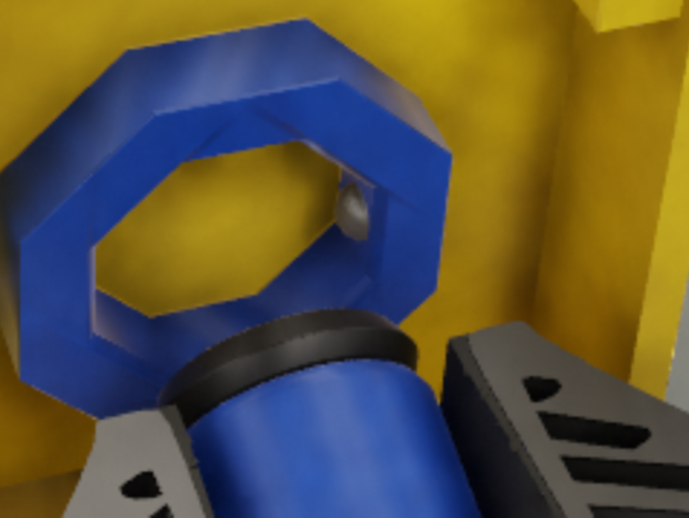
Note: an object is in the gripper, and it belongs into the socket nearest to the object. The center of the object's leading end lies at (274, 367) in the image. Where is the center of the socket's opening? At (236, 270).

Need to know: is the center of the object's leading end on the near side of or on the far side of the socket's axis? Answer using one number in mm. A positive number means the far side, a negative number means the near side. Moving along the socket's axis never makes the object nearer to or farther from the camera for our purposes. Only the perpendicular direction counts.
3.7

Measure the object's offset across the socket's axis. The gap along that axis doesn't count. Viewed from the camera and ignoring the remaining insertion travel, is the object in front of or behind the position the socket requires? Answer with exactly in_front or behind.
behind

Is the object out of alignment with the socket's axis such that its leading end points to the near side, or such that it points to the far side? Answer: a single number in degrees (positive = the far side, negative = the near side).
-18

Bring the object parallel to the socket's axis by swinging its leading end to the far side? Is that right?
yes

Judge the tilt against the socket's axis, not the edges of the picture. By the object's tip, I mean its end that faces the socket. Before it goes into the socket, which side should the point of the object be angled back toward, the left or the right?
It should be angled back toward the left.

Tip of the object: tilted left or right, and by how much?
Right by 6°

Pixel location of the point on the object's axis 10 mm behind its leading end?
(315, 488)

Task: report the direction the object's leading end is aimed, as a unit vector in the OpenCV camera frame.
[-0.30, -0.75, 0.59]

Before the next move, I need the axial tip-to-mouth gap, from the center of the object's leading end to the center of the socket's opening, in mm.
7.3

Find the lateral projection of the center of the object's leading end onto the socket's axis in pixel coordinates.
(267, 335)

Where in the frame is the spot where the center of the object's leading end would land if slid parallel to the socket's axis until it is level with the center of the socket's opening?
(244, 301)

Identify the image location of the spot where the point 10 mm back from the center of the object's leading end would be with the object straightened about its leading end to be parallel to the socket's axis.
(319, 464)
